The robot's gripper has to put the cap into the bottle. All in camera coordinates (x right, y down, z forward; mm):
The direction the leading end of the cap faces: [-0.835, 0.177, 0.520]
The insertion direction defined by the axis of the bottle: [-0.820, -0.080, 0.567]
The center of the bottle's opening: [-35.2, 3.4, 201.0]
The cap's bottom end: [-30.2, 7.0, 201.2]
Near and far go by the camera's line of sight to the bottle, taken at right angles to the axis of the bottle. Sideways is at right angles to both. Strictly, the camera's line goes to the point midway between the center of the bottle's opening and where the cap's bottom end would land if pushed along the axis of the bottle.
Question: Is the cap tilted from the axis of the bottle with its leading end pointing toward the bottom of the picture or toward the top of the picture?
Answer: Down

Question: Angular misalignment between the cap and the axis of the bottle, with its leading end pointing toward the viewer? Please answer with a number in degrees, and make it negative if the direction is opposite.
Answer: 1.1

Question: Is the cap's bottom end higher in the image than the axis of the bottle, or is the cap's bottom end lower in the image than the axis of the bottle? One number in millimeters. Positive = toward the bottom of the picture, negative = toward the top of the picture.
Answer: 2.9

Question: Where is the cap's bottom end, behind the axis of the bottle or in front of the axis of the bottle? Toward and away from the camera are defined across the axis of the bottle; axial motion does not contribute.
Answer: Behind
